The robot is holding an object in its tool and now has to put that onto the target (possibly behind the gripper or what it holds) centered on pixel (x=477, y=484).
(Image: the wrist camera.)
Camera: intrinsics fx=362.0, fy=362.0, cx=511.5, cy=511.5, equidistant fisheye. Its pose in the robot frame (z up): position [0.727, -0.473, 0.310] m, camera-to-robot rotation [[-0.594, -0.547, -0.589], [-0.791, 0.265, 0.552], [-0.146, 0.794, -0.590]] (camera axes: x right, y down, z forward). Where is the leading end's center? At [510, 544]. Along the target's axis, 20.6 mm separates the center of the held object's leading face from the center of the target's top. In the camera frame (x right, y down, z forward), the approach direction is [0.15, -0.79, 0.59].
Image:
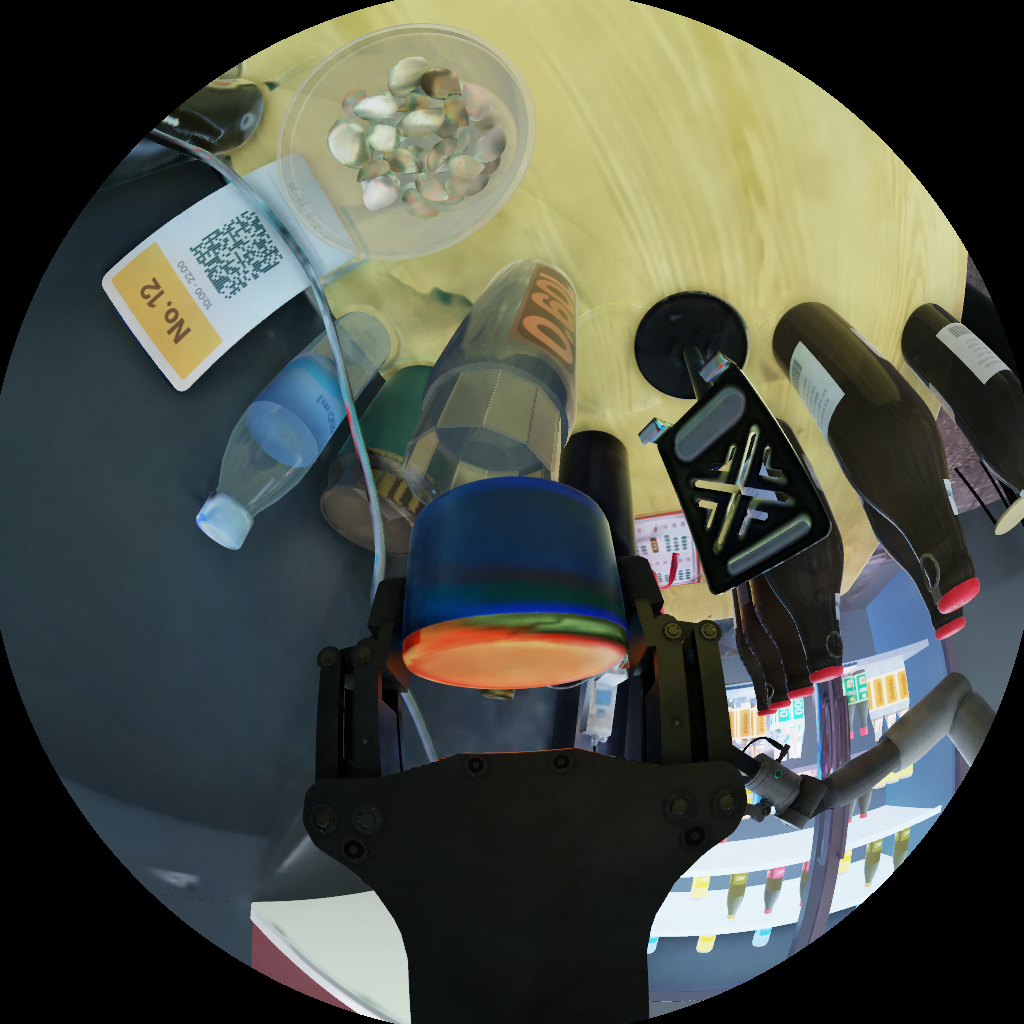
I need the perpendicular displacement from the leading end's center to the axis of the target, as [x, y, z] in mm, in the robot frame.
[11.2, 10.3, 0.0]
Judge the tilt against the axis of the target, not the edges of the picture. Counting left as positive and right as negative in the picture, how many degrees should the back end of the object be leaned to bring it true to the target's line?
10°
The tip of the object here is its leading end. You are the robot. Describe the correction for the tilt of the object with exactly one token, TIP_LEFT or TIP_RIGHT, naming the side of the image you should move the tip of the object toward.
TIP_RIGHT
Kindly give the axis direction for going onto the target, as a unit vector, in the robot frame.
[0.00, 0.00, -1.00]
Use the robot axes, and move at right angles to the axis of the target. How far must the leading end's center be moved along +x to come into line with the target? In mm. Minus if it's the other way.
11
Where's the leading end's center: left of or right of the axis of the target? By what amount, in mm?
right, 15 mm
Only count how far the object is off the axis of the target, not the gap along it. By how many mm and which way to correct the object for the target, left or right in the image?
15 mm left
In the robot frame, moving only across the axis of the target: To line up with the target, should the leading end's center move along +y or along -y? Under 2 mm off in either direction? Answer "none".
+y
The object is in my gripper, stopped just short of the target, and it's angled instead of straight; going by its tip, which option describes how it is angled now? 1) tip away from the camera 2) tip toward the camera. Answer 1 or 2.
1
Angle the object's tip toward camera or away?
toward
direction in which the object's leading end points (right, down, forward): [-0.04, -0.79, 0.62]
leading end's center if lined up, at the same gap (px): [463, 533]
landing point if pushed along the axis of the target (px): [519, 494]
